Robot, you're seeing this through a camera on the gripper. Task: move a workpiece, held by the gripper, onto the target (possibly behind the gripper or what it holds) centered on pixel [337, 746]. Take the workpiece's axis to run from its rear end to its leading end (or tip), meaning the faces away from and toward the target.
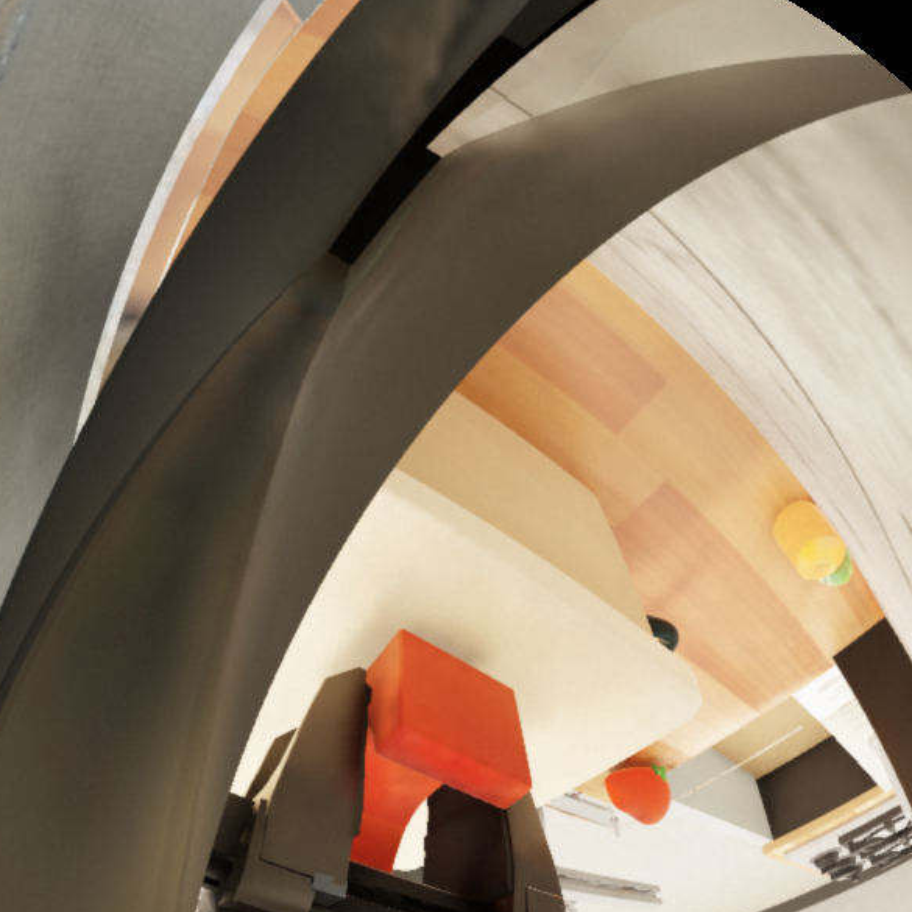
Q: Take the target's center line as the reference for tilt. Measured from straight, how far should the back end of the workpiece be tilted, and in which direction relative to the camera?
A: 10.3°, away from the camera

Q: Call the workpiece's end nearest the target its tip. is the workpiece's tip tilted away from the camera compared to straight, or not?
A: yes

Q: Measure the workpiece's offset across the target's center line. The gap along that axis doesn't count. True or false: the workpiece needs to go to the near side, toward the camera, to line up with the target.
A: False

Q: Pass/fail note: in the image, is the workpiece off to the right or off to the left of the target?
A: Off to the right

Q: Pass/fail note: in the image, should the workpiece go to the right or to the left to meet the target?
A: To the left
